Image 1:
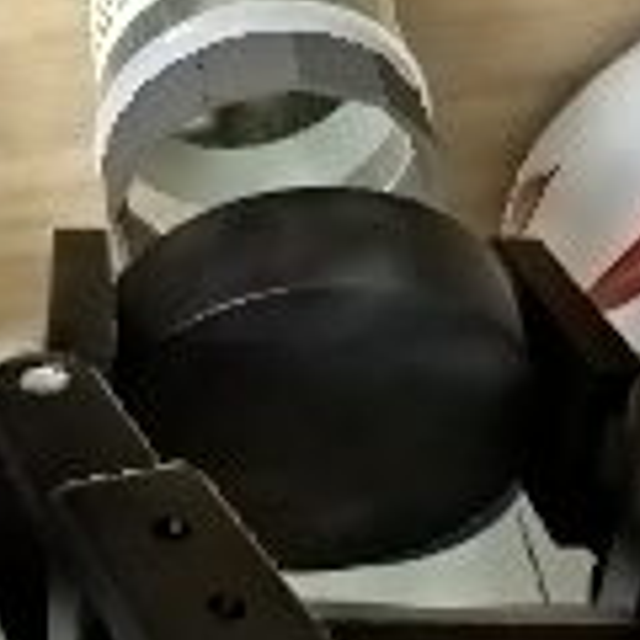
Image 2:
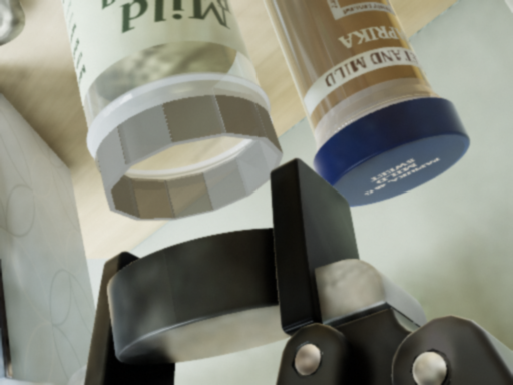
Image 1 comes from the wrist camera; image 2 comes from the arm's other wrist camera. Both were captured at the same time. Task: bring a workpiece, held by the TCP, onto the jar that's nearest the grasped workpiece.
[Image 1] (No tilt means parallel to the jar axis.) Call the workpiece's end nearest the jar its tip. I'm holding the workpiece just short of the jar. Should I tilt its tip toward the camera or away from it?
Toward the camera.

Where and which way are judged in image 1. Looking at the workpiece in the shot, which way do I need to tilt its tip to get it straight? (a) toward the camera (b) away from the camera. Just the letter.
a

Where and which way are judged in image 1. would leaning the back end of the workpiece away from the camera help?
yes
